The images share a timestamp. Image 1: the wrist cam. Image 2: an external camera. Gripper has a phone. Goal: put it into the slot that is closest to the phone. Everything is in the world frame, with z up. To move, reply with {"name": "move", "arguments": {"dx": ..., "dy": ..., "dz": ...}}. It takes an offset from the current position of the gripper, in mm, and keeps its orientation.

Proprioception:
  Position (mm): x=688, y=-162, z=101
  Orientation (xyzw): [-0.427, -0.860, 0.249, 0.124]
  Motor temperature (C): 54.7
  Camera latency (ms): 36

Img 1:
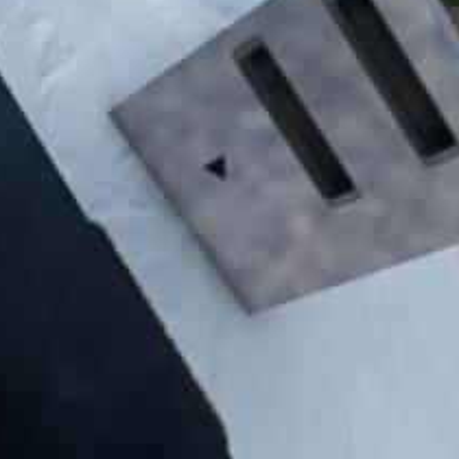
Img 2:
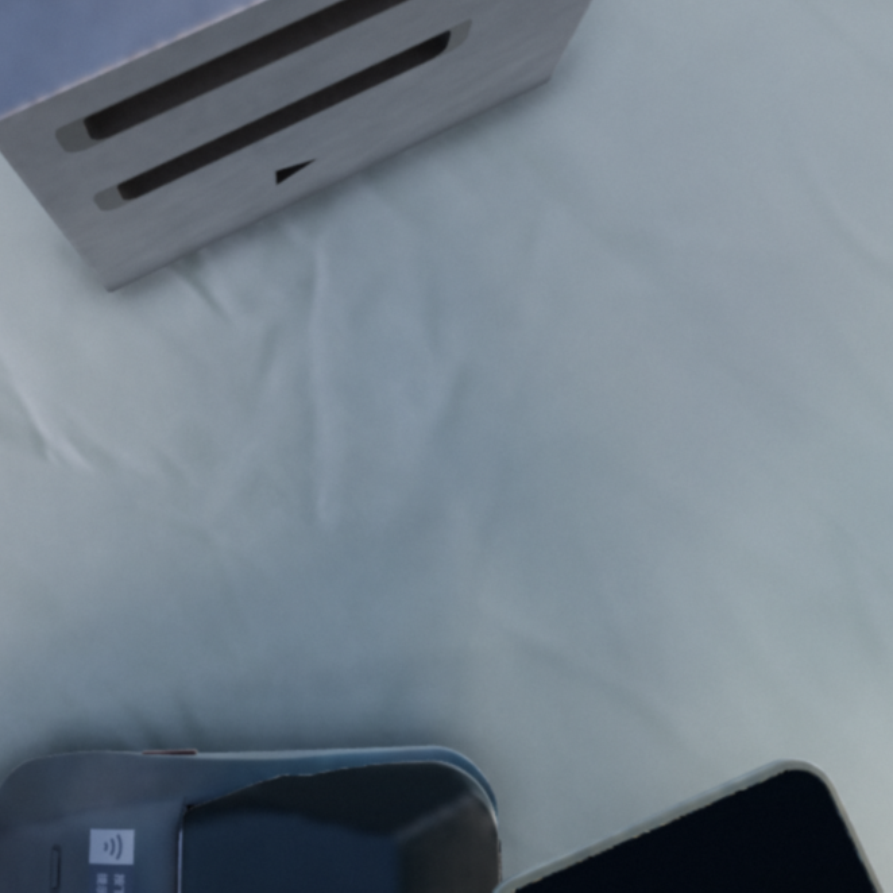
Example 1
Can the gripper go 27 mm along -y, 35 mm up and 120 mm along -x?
{"name": "move", "arguments": {"dx": -120, "dy": -27, "dz": 35}}
